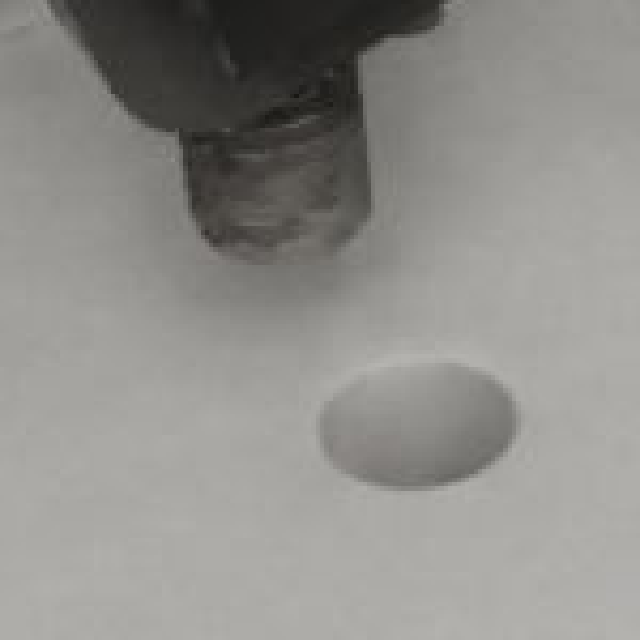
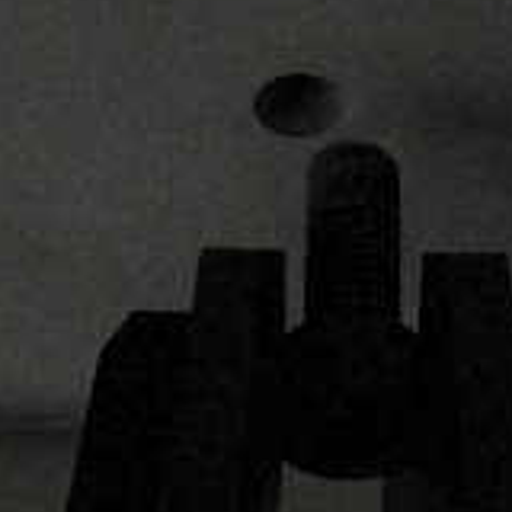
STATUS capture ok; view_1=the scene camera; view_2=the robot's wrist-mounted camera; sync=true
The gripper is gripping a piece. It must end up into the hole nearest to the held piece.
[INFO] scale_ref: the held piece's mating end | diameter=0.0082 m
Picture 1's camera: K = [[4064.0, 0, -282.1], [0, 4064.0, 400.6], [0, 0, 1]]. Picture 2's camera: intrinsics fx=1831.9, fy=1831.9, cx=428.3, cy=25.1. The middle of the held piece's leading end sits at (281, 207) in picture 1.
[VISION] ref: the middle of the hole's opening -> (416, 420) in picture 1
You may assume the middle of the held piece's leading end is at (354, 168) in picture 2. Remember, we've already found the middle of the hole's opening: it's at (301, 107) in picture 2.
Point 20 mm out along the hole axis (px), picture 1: (380, 71)
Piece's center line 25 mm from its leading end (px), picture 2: (351, 405)
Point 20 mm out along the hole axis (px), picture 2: (295, 275)
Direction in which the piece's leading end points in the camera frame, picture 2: [-0.02, -0.71, 0.71]
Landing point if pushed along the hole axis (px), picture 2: (354, 83)
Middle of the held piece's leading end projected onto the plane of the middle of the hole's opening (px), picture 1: (303, 383)
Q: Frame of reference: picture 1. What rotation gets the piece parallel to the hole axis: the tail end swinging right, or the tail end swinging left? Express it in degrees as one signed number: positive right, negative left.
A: -0.2
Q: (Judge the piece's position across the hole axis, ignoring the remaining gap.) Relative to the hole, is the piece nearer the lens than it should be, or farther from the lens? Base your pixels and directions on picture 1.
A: Farther
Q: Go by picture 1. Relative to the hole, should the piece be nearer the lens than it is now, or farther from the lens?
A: Nearer
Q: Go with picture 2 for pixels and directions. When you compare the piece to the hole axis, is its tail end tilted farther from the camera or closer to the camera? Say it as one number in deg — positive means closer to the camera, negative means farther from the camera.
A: -0.1
